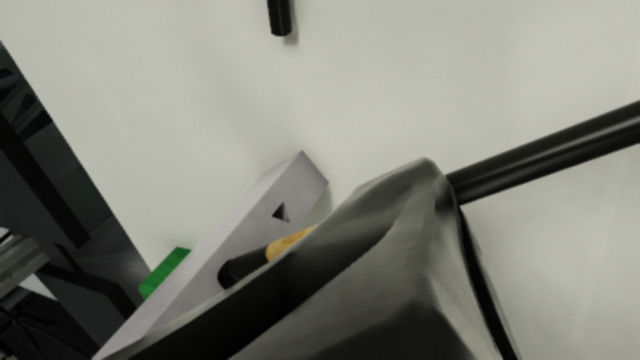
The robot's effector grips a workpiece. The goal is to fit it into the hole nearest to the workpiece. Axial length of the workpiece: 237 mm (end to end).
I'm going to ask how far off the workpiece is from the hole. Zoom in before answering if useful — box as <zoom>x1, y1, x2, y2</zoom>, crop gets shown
<zoom>180, 190, 310, 320</zoom>
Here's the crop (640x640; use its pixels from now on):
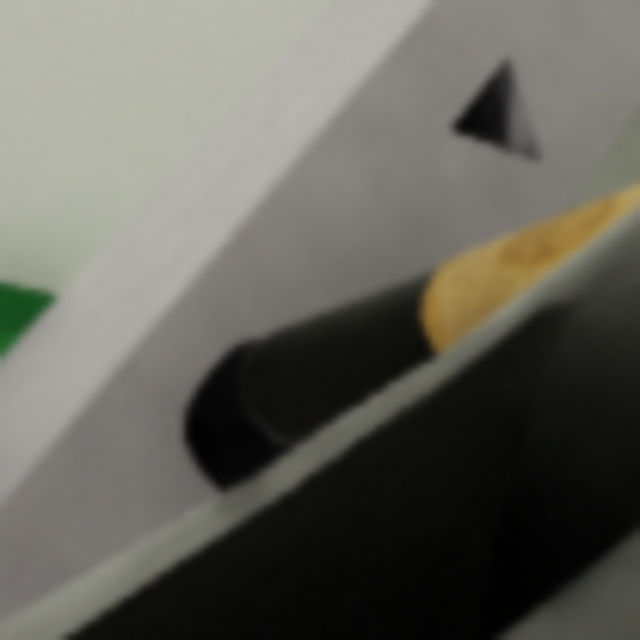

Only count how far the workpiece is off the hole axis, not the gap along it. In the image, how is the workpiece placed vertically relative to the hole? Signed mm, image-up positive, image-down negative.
+1.9 mm

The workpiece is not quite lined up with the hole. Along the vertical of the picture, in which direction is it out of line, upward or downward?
Upward

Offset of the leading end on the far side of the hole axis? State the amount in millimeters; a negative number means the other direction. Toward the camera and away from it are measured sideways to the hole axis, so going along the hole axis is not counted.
+0.6

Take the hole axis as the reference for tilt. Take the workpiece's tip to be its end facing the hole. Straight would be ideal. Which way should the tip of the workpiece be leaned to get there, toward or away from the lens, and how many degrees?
Away from the lens, 10°

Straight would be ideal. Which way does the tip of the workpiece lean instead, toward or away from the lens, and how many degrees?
Toward the lens, 10°
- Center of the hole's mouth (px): (264,426)
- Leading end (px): (277,390)
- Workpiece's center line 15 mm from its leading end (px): (440,330)
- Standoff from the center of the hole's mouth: 1.7 mm
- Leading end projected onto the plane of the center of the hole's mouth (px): (263,394)
